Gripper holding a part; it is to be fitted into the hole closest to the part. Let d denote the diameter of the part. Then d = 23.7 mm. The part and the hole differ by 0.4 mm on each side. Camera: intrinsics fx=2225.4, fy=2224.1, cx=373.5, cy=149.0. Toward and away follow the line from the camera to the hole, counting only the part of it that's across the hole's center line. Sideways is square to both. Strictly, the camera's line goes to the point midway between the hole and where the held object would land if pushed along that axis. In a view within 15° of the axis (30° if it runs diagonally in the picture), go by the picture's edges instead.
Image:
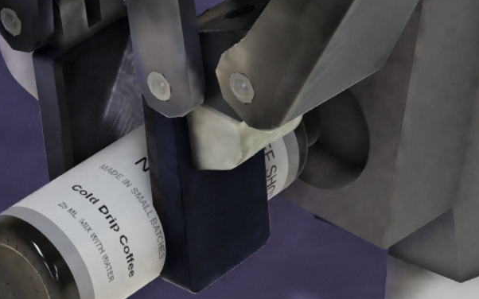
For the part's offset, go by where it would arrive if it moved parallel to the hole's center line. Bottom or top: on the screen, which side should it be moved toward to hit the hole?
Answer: bottom
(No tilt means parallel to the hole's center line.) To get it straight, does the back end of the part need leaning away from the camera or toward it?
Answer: Toward the camera
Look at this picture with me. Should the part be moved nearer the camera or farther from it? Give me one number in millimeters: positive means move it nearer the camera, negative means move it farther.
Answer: +2.9 mm
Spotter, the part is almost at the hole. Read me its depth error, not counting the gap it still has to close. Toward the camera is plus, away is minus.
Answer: -2.9 mm
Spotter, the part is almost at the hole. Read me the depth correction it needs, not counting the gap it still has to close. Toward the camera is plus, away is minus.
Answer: +2.9 mm
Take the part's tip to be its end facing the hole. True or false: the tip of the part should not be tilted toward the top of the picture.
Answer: True
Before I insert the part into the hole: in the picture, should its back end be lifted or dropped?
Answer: Lifted
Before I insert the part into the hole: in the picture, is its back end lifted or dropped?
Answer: Dropped
